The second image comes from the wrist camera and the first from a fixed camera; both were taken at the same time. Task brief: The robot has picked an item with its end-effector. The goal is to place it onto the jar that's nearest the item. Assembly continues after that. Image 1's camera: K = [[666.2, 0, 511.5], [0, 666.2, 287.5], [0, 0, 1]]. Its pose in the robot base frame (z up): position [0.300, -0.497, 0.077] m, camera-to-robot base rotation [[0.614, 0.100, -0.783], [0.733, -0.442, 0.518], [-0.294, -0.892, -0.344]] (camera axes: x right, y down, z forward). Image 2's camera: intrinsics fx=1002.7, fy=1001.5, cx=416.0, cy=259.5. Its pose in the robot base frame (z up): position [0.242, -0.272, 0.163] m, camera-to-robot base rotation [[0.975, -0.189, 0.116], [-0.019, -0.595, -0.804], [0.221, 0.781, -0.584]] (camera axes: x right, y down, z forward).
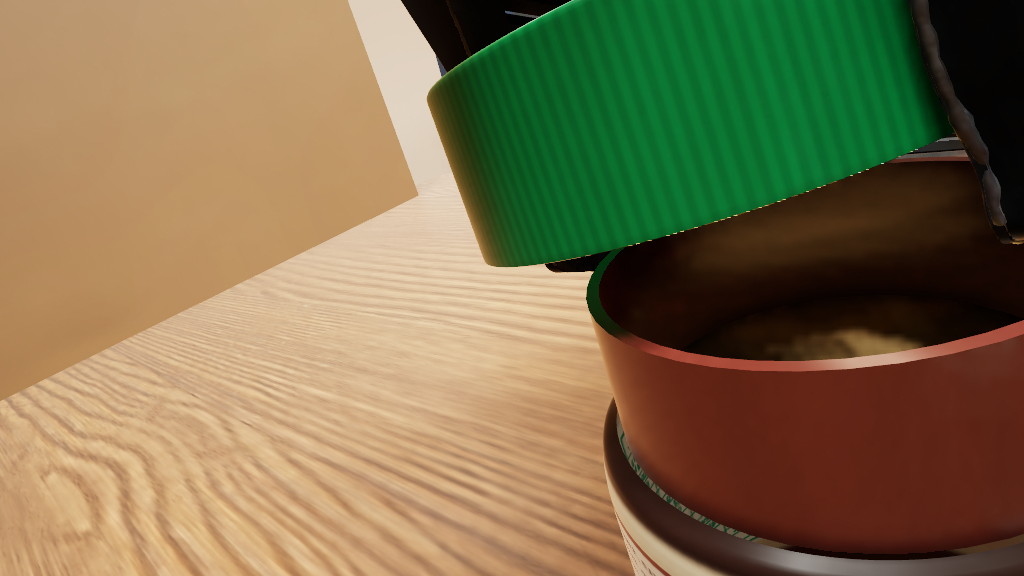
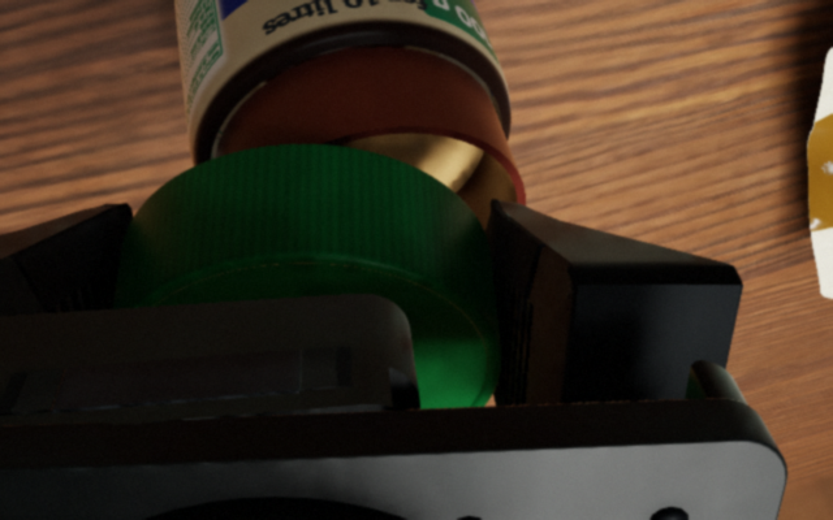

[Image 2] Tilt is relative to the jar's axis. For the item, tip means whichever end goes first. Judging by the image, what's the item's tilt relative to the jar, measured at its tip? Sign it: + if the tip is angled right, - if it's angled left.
9°
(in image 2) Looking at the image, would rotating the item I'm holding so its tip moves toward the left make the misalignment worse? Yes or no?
No
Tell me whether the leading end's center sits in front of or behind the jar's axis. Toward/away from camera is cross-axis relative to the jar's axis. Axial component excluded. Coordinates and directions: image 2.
In front
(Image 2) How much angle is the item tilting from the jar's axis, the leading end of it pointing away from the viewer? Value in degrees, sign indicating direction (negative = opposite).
4
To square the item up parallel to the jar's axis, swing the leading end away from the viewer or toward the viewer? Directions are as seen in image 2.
Toward
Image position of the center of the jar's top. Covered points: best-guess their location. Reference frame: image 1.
[822, 239]
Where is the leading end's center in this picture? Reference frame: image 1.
[716, 174]
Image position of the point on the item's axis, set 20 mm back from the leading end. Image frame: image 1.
[671, 29]
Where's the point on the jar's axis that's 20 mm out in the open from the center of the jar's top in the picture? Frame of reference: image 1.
[798, 74]
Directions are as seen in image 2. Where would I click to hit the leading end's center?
[309, 275]
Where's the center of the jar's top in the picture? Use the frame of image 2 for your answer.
[379, 235]
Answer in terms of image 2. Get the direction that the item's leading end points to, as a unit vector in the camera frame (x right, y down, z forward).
[-0.06, -0.77, 0.64]
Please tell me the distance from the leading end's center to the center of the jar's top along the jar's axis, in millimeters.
8.1 mm
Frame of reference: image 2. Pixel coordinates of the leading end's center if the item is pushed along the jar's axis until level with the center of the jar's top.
[302, 242]
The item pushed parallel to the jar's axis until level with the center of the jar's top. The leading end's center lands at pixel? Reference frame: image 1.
[727, 228]
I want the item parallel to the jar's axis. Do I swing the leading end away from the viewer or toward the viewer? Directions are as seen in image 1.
Away
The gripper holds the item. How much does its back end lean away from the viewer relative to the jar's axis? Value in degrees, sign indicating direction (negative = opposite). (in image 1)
8
